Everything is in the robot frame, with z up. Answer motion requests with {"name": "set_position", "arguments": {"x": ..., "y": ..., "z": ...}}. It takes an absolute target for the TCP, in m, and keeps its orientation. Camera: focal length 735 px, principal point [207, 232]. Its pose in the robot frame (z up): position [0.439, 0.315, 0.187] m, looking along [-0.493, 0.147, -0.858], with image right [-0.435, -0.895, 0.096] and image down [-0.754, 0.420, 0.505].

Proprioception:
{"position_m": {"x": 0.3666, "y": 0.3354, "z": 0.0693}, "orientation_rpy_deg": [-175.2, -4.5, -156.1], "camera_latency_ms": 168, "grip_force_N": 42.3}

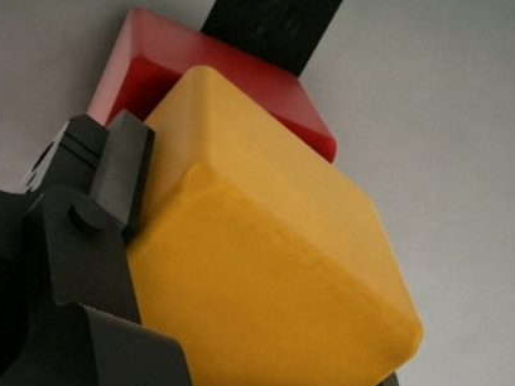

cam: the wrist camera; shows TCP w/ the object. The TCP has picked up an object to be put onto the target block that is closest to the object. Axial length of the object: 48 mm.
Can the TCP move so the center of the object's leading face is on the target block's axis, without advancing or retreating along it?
{"name": "set_position", "arguments": {"x": 0.3681, "y": 0.3386, "z": 0.0693}}

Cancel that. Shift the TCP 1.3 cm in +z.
{"name": "set_position", "arguments": {"x": 0.3666, "y": 0.3354, "z": 0.0823}}
